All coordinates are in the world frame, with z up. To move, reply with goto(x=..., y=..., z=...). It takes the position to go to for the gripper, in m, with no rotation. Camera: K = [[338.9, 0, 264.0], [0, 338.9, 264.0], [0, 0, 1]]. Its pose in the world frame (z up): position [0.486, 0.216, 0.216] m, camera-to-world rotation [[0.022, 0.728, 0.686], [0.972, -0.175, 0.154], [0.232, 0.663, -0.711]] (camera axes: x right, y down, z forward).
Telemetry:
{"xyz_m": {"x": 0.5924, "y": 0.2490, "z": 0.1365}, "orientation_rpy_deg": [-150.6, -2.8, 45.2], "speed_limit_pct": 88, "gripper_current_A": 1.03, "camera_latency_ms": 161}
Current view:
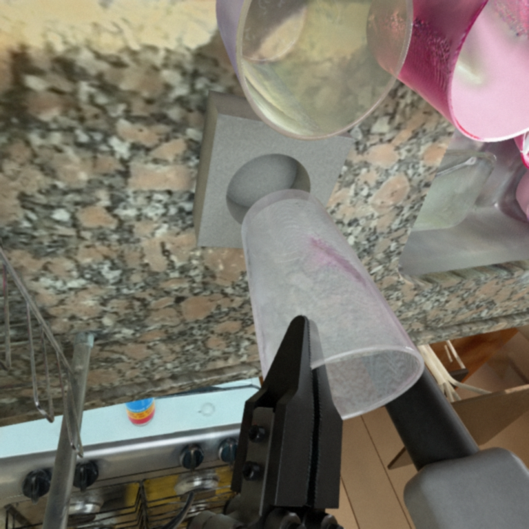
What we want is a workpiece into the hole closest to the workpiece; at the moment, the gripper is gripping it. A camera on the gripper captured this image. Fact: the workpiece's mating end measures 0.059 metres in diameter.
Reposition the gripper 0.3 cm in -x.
goto(x=0.5894, y=0.2490, z=0.1365)
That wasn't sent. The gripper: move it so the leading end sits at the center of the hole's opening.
goto(x=0.5900, y=0.2479, z=0.1039)
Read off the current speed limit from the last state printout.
88%
